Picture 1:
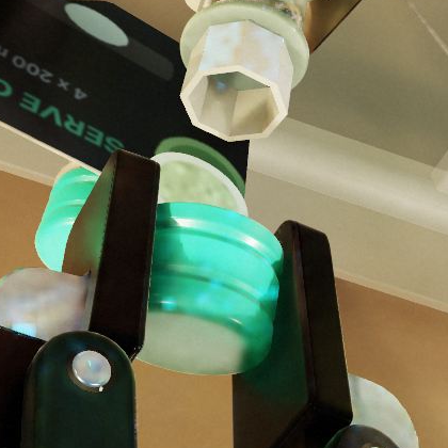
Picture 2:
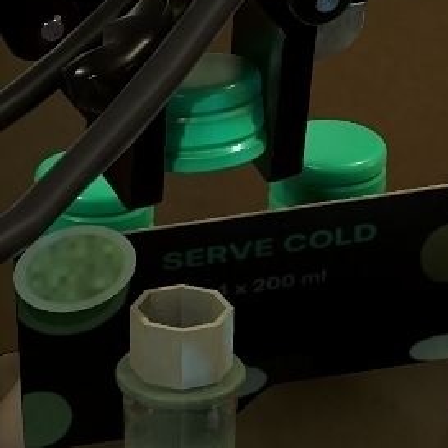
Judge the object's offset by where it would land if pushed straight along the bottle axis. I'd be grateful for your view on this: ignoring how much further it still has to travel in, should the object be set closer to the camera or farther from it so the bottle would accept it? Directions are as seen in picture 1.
farther

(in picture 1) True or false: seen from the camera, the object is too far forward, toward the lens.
True

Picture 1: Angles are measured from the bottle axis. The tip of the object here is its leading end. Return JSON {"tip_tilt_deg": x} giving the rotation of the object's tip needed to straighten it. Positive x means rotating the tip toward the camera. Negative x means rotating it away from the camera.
{"tip_tilt_deg": -9.0}

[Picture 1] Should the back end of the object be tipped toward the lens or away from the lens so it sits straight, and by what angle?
Toward the lens, 9.0°

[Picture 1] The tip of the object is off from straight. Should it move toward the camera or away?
away
